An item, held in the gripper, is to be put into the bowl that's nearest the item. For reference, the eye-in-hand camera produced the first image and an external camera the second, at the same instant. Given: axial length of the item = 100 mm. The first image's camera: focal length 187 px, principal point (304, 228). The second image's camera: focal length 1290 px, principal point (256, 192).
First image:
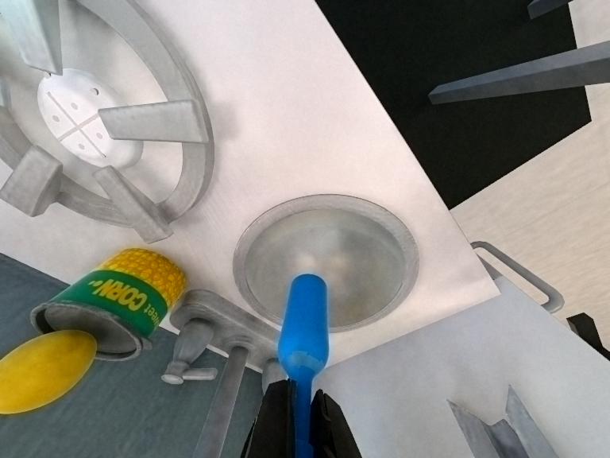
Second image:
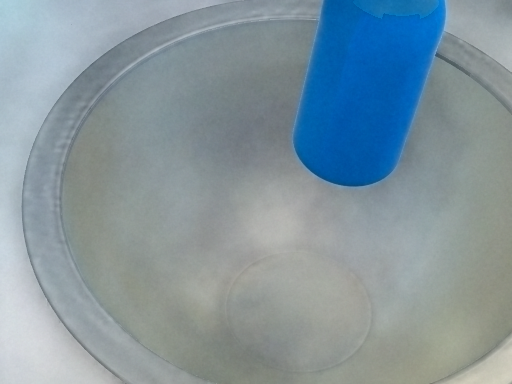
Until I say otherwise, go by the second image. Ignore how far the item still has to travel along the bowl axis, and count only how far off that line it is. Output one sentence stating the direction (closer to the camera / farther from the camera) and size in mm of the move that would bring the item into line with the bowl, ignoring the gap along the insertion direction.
Move it 10 mm closer to the camera.

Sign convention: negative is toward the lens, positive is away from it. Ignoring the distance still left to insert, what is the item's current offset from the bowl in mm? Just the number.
10

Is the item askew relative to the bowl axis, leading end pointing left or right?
left

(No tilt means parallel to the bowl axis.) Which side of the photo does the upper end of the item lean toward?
The right.

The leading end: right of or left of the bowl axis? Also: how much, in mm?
9 mm right

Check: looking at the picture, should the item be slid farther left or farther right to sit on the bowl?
Farther left
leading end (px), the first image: (309, 286)
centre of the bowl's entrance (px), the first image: (323, 281)
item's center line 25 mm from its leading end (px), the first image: (306, 310)
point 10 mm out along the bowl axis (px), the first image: (324, 290)
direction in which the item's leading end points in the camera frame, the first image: [0.08, -0.44, 0.89]
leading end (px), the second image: (345, 148)
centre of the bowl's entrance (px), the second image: (309, 186)
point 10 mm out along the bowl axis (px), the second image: (312, 163)
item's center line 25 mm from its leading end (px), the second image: (362, 88)
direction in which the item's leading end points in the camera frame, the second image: [-0.13, 0.63, 0.77]
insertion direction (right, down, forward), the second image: [-0.04, 0.64, 0.77]
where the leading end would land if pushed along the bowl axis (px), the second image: (342, 163)
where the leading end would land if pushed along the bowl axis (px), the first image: (309, 280)

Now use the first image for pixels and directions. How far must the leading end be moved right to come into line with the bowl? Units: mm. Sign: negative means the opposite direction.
13
